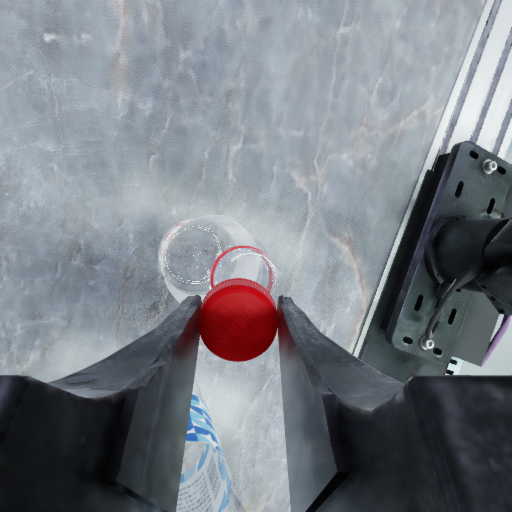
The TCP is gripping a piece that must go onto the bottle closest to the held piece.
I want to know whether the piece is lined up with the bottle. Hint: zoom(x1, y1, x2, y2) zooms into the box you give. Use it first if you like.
zoom(140, 200, 330, 390)
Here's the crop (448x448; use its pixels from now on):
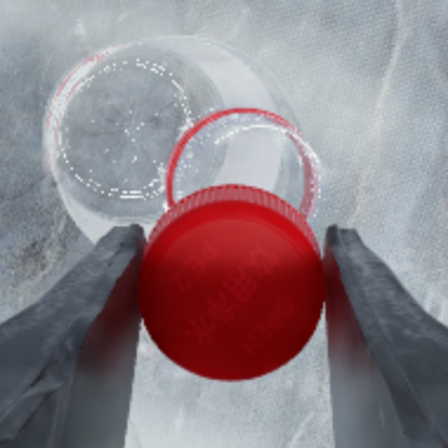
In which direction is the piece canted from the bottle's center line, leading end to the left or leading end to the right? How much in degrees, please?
14.0° right
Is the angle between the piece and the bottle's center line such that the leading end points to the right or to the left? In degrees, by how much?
14.0° right
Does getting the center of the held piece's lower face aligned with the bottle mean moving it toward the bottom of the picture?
No
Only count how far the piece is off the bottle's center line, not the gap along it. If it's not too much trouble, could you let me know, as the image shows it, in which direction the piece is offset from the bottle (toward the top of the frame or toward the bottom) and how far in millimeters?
Toward the bottom of the frame, 10.9 mm
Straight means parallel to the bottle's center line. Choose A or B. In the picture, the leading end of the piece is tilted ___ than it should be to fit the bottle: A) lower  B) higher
B
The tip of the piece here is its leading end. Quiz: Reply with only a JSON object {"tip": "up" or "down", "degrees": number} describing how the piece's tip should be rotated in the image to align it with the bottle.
{"tip": "down", "degrees": 4.5}
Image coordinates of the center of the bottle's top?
[260, 193]
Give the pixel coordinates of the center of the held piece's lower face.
[232, 272]
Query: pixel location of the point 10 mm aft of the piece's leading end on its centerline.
[231, 292]
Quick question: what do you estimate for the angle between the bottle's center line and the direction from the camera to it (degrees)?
17.1
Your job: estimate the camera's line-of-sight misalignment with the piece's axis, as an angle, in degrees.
17.0
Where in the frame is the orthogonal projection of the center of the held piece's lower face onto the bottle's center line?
[279, 202]
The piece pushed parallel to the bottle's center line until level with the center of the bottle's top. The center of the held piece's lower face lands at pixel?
[216, 259]
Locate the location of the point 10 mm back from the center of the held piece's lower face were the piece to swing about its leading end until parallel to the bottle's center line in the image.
[248, 287]
